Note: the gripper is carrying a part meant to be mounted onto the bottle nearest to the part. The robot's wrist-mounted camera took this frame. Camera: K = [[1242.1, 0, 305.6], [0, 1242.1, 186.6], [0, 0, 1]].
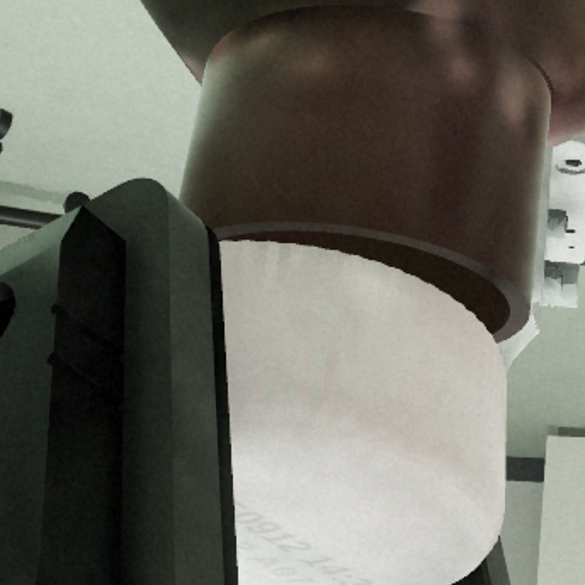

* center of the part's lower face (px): (278, 367)
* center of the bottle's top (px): (344, 297)
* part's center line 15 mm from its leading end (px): (260, 522)
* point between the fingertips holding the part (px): (252, 424)
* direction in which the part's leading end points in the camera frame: [0.09, -0.79, 0.60]
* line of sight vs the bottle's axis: 71 degrees
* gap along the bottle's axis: 7.5 mm
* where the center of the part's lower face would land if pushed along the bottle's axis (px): (290, 291)
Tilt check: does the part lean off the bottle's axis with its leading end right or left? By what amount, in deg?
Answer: left, 3 degrees
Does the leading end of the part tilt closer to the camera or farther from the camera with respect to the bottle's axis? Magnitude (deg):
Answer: farther, 13 degrees
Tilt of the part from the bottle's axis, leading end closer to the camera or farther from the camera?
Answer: farther
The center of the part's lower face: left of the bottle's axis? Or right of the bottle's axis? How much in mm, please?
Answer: left, 5.1 mm
